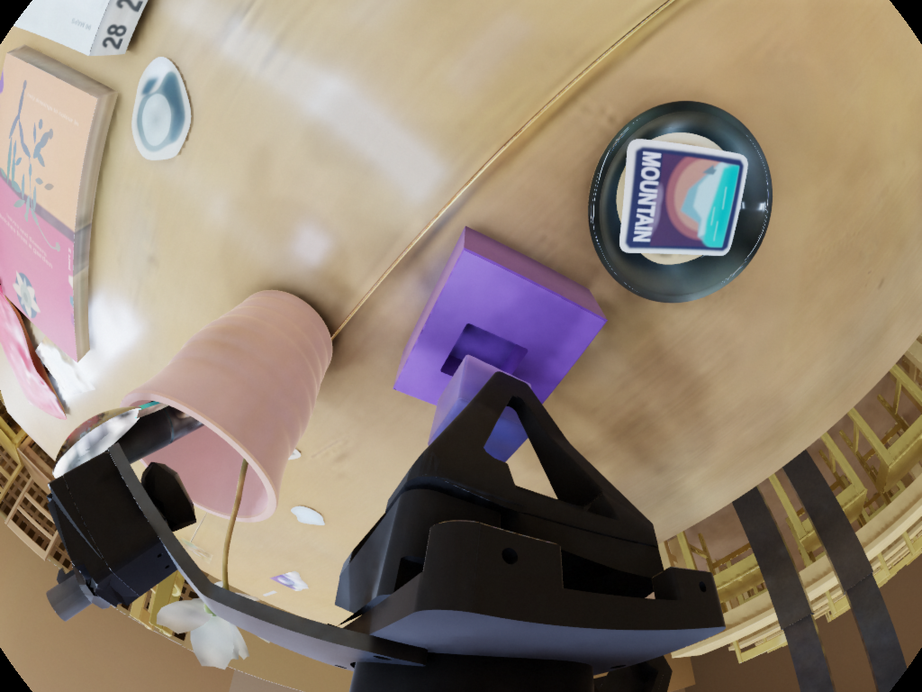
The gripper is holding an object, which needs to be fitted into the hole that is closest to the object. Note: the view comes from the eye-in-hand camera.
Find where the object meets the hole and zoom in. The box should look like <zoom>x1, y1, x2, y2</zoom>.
<zoom>420, 270, 590, 440</zoom>
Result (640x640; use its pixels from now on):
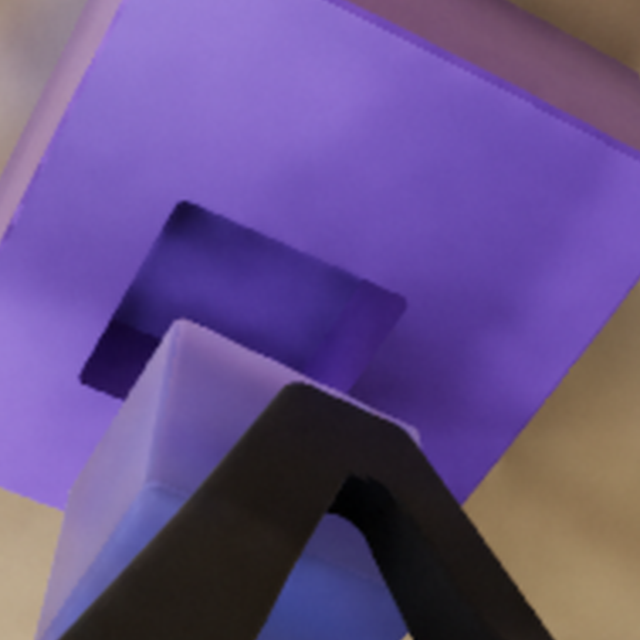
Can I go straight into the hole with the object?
No. Tilt the object's rear end 4° to the right, pivoting on its leading end. Then slide it straight in.
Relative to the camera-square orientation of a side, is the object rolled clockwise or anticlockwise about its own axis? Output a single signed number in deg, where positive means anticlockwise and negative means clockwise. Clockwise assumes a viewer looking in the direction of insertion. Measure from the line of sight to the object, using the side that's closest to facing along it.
-24
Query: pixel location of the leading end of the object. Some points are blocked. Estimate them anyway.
[241, 460]
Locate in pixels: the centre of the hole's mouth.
[240, 342]
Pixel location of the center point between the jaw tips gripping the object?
[271, 508]
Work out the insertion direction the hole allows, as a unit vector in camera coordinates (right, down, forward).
[0.03, -0.55, 0.83]
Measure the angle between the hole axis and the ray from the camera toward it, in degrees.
36
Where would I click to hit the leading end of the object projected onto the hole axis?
[244, 459]
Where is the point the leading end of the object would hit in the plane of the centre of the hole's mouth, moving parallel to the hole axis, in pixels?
[237, 342]
